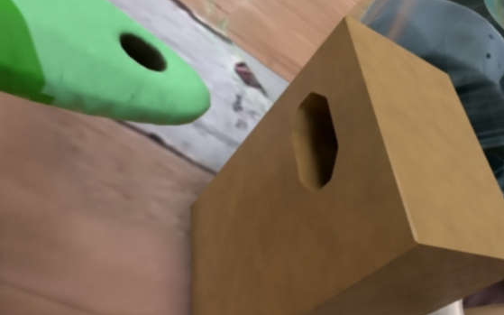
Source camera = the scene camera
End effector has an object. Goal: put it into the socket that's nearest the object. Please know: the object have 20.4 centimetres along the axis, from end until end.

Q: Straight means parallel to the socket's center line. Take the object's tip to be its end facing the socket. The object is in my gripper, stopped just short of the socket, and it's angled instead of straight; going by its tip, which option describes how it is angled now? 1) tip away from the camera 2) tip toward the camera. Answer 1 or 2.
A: 1
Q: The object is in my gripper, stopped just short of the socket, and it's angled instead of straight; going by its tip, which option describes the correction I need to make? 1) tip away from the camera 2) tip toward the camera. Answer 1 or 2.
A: 2
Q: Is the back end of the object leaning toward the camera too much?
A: Yes
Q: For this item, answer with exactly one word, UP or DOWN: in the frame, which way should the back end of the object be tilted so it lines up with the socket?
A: DOWN
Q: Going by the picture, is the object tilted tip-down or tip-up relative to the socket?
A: tip-down
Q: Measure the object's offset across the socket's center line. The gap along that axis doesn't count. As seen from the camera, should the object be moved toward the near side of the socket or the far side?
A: far
